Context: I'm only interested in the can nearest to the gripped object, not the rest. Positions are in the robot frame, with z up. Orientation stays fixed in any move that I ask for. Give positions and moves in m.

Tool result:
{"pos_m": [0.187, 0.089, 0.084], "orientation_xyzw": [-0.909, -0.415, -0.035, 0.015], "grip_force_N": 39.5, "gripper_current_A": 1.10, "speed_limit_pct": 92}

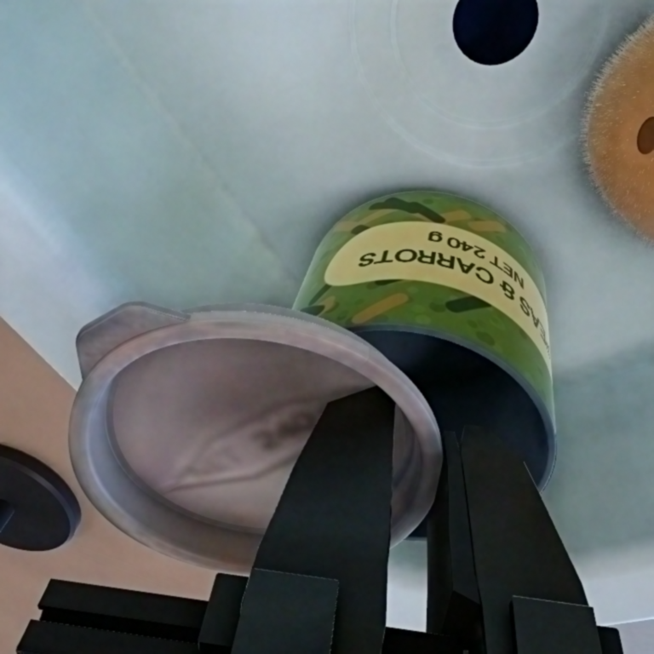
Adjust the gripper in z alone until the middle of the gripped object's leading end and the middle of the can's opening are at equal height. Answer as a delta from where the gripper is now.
[0.000, 0.000, -0.017]
